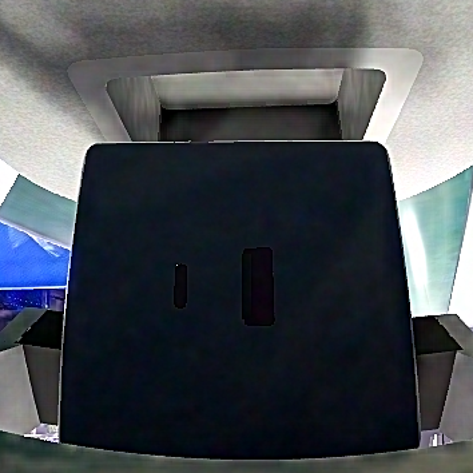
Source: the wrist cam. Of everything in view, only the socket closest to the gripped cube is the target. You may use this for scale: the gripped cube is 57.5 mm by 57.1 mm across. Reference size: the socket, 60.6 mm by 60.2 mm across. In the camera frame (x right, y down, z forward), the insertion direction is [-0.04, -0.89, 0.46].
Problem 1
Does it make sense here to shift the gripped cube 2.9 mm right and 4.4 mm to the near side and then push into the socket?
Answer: Not yet. That move goes the wrong way. Move the gripped cube 2.9 mm right and 4.4 mm to the far side. Then push it straight in.
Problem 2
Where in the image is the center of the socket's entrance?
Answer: (248, 141)
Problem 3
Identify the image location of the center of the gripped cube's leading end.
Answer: (238, 193)
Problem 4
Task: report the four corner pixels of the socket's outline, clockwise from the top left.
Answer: (100, 78), (390, 67), (345, 182), (157, 188)
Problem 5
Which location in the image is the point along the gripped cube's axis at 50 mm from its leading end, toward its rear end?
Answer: (240, 416)
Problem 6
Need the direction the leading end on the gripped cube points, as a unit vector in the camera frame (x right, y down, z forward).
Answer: [-0.02, -0.87, 0.49]
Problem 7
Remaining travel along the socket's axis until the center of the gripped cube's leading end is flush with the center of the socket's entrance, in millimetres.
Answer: 16.1 mm
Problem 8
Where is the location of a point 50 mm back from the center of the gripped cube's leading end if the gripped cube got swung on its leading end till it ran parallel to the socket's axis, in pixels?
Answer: (244, 415)
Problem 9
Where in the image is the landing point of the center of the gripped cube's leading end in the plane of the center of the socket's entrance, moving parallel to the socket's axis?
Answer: (236, 133)
